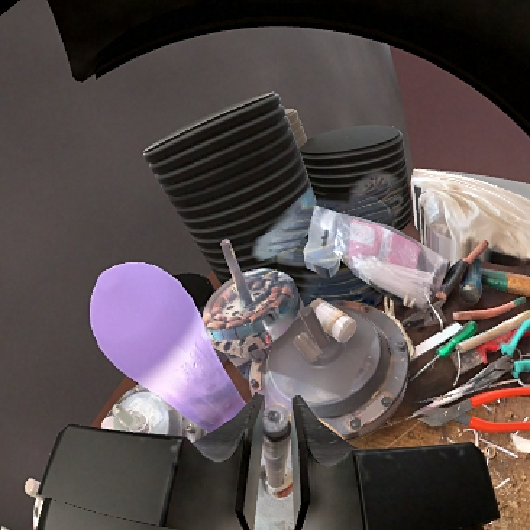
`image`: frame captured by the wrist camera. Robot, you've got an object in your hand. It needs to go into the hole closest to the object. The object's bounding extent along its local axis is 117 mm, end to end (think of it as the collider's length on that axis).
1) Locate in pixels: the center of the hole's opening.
(280, 482)

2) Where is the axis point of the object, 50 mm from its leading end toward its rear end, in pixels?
(275, 461)

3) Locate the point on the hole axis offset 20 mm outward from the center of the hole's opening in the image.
(271, 476)

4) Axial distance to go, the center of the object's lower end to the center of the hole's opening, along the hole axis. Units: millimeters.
Can't tell exactly at this size: probably 0 to 25 mm. A closer look would settle it.

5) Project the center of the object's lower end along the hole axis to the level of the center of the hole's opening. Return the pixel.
(280, 482)

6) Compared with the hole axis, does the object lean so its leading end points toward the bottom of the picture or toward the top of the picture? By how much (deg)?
0°

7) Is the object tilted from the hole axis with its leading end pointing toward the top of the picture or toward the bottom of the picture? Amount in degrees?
0°

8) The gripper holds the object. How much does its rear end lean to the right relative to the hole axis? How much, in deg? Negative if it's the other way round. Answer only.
19
